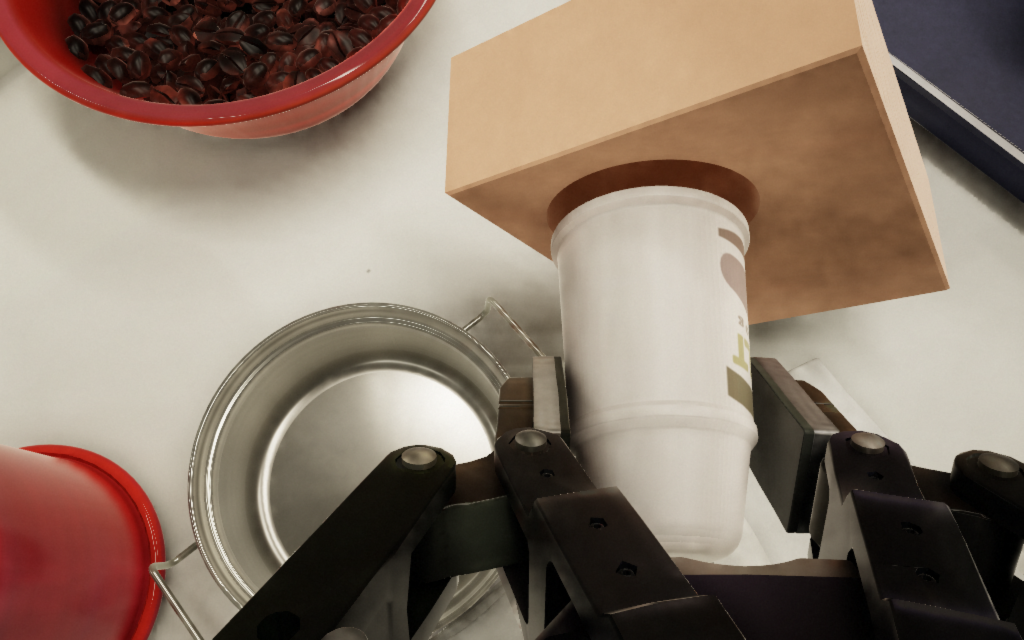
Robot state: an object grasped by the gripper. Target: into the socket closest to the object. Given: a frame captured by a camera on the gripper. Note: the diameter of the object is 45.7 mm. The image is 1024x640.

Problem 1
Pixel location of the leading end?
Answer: [647, 242]
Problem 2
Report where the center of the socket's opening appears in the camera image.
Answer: [650, 215]
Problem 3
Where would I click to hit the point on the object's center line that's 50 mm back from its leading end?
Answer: [660, 448]
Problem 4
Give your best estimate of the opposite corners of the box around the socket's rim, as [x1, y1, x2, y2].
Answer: [546, 159, 759, 257]
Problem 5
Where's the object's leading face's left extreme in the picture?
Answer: [551, 249]
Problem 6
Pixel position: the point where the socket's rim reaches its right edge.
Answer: [759, 206]
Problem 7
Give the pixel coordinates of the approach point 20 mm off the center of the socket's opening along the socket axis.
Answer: [655, 293]
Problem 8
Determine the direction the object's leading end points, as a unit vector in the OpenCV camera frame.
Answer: [0.03, -0.90, 0.43]
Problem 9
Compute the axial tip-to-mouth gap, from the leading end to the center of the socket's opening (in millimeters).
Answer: 6.5 mm
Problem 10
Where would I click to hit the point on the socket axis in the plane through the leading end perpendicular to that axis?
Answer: [652, 239]
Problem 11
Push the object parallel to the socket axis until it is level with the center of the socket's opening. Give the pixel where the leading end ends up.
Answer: [646, 217]
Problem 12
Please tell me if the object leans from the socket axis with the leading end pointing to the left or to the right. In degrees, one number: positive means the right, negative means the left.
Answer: 0
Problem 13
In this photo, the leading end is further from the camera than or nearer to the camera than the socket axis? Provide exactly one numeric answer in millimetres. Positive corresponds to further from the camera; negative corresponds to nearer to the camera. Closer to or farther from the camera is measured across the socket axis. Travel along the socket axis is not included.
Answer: 1.0
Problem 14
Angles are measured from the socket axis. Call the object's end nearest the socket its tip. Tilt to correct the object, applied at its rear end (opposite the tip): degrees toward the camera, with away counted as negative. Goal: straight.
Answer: -6°
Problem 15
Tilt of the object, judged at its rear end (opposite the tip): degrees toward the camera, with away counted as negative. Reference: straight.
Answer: 6°
